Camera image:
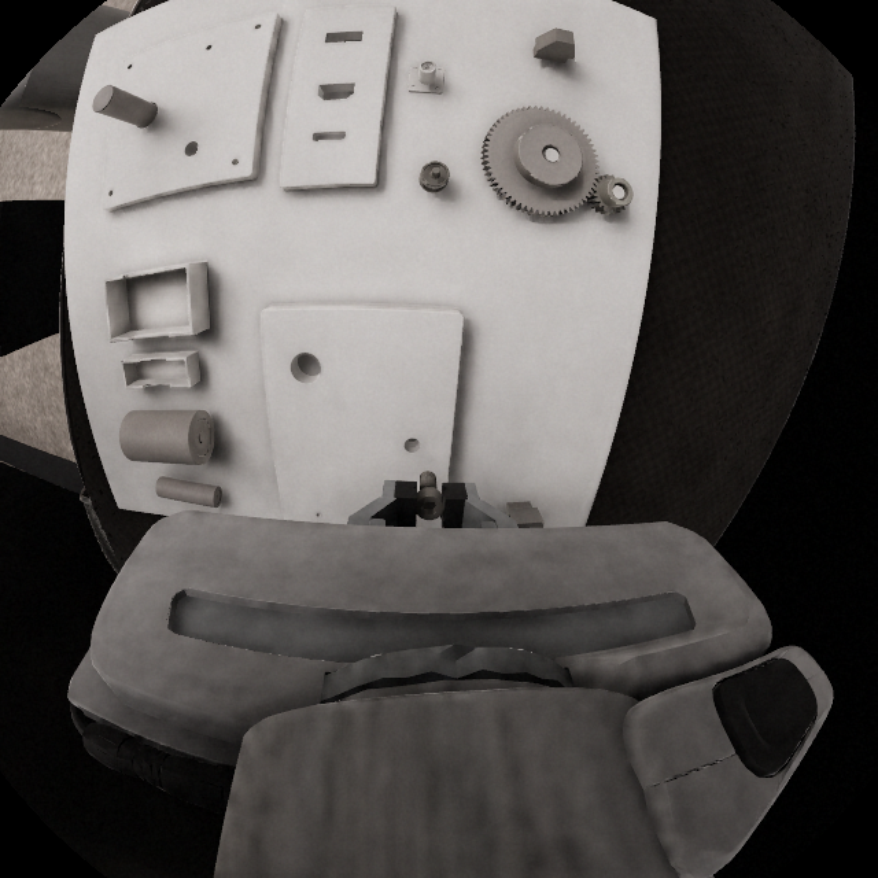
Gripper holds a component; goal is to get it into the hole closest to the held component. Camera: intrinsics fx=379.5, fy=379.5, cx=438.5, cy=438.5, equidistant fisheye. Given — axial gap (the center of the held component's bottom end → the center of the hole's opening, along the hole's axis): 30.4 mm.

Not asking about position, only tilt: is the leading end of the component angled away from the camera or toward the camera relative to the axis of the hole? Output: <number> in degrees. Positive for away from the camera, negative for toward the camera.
4

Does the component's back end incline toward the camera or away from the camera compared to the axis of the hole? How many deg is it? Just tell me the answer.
toward, 4°

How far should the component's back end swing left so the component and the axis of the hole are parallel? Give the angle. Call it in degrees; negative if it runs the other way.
-1

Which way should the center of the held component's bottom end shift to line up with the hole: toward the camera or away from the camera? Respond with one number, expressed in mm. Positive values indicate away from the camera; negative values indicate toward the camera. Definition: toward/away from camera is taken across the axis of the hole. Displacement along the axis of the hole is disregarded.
-2.4

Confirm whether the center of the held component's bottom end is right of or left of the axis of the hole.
right

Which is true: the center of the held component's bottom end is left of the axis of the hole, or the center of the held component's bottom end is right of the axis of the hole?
right

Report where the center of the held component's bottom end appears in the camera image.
(427, 477)

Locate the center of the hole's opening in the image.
(412, 445)

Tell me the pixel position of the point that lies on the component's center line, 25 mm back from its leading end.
(429, 504)

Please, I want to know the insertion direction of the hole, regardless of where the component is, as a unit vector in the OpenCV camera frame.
[-0.07, -0.45, 0.89]

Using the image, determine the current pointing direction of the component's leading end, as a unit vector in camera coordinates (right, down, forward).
[-0.05, -0.38, 0.92]

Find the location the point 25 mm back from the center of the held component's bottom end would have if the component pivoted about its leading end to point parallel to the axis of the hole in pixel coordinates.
(430, 507)

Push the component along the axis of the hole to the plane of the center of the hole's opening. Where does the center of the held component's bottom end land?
(425, 448)
